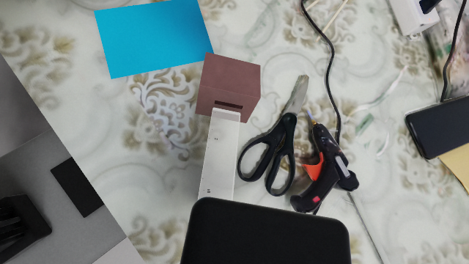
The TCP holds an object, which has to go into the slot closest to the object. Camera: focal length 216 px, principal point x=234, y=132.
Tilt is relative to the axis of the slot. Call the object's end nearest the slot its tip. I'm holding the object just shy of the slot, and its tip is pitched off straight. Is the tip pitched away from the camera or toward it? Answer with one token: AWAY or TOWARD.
TOWARD
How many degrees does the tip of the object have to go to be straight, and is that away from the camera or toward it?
3°, away from the camera
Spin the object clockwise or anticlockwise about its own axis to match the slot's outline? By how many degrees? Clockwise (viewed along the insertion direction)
1° clockwise
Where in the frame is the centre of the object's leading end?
x=226, y=111
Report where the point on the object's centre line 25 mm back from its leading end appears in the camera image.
x=224, y=131
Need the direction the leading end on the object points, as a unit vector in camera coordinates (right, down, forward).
[0.09, -0.88, 0.46]
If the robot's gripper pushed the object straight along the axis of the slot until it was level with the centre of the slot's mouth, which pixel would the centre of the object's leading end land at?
x=227, y=105
